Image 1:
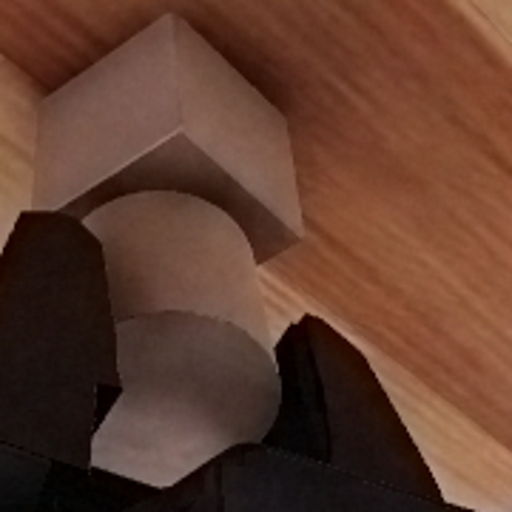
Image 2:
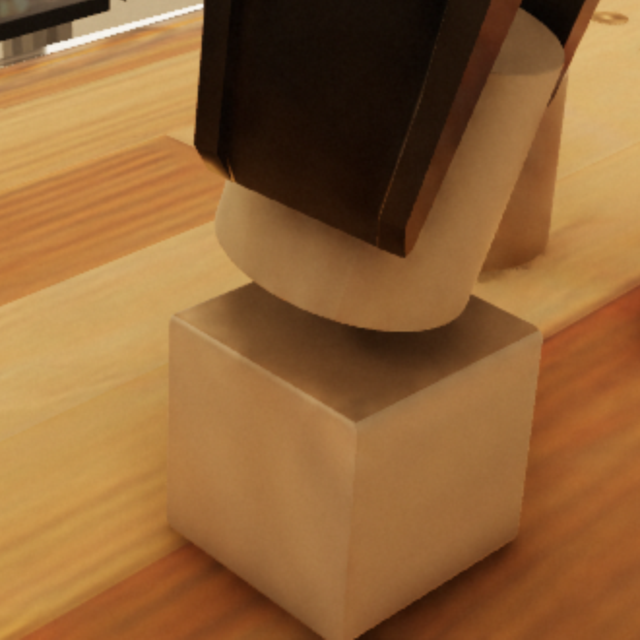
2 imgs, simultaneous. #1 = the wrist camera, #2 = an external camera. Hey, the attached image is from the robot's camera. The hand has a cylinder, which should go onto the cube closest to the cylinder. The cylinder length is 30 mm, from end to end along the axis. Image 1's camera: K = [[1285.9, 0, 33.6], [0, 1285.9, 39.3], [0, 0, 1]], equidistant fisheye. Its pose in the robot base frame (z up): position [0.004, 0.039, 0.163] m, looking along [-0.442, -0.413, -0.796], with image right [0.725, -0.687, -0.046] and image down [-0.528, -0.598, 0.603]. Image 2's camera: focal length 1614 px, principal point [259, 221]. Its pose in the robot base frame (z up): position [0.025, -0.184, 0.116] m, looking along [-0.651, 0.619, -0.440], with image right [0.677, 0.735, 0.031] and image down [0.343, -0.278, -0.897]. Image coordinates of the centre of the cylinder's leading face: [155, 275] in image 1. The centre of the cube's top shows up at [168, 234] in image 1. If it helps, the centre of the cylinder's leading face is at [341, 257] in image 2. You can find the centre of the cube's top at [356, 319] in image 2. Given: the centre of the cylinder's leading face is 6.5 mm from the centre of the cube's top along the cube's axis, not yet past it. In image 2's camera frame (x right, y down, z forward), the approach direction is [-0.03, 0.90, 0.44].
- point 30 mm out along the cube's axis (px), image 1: [174, 396]
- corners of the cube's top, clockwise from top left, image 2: [164, 311], [355, 233], [548, 327], [356, 424]
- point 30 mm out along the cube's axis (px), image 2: [373, 62]
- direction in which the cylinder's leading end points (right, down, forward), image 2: [-0.28, 0.85, 0.44]
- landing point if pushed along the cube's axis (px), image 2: [337, 309]
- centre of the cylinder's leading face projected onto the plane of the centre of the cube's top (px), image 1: [154, 243]
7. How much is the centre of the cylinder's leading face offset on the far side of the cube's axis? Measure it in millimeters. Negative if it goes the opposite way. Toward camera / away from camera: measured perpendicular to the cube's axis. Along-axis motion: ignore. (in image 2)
2
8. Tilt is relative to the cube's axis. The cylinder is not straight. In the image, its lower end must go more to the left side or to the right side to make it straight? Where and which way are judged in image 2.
right
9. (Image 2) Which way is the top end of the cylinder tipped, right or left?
It's tipped right.
